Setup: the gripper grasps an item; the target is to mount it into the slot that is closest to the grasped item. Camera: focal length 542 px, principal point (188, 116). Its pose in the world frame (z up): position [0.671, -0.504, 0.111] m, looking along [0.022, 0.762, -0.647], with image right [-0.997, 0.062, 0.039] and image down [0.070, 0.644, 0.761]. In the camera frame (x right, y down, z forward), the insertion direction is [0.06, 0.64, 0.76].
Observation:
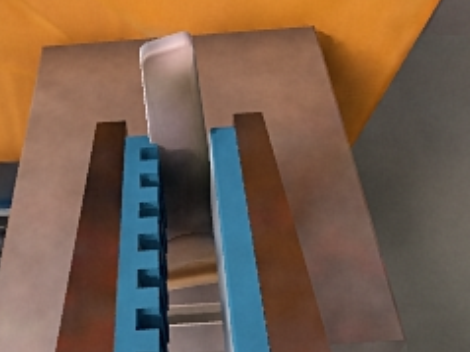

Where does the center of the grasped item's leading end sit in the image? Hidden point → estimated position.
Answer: (195, 281)
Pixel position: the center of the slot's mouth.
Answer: (197, 314)
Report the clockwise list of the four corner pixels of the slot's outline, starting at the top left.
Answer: (133, 309), (261, 301), (263, 318), (133, 327)
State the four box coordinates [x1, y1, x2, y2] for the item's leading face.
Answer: [136, 266, 254, 296]
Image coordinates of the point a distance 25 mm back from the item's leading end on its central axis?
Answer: (189, 214)
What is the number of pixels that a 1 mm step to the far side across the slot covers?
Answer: 5.6
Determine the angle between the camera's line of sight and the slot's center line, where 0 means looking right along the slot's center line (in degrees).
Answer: 20
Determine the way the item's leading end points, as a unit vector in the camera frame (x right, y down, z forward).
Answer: [0.05, 0.63, 0.77]
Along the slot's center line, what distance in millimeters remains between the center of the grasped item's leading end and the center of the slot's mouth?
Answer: 2 mm
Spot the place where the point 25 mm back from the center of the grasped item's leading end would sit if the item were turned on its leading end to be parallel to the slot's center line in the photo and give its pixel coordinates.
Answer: (187, 212)
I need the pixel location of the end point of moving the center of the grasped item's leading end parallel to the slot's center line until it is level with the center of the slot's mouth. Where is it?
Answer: (196, 285)
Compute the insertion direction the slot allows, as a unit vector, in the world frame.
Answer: [0.00, 1.00, 0.00]
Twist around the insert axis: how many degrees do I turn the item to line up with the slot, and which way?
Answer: 7°, clockwise
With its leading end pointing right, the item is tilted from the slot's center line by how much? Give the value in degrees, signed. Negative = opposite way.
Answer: -1
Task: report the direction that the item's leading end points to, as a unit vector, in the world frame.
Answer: [0.01, 1.00, -0.02]
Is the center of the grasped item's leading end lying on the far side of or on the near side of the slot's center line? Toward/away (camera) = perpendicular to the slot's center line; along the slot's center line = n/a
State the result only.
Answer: far side
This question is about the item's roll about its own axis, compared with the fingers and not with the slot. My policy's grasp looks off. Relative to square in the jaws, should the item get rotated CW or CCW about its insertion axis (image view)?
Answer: CW
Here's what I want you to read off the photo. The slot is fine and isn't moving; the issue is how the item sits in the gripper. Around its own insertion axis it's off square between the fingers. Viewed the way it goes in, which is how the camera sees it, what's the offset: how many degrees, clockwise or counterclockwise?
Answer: 6 degrees counterclockwise
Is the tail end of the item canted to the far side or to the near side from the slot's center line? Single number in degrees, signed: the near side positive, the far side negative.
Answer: +1
